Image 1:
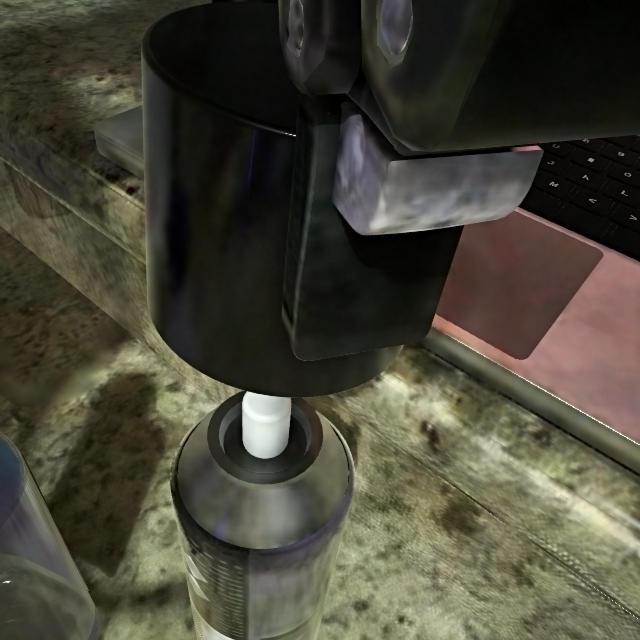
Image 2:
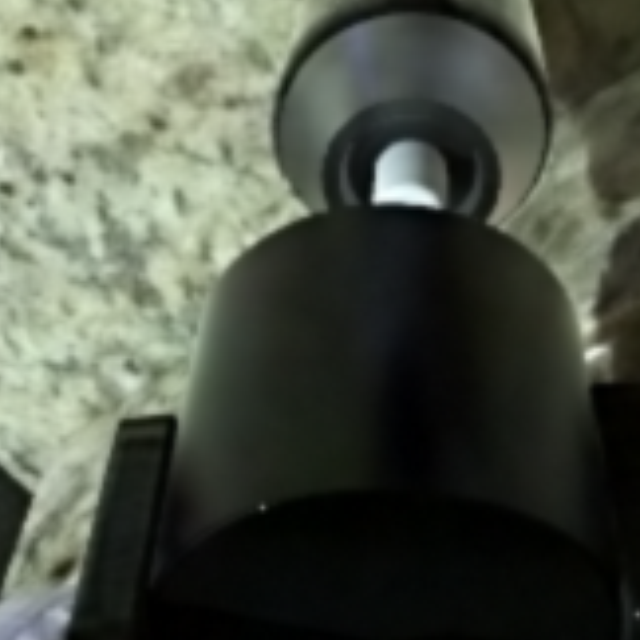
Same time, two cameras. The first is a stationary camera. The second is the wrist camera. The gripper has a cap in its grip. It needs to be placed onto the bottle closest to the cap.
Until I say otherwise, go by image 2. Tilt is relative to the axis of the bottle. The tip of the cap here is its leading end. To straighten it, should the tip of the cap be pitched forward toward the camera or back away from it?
The tip should be pitched back away from the camera.
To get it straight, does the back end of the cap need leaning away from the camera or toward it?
Toward the camera
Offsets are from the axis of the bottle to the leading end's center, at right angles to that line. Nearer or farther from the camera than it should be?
farther
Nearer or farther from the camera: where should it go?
nearer
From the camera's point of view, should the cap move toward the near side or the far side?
Toward the near side.
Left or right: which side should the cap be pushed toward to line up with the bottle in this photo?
right
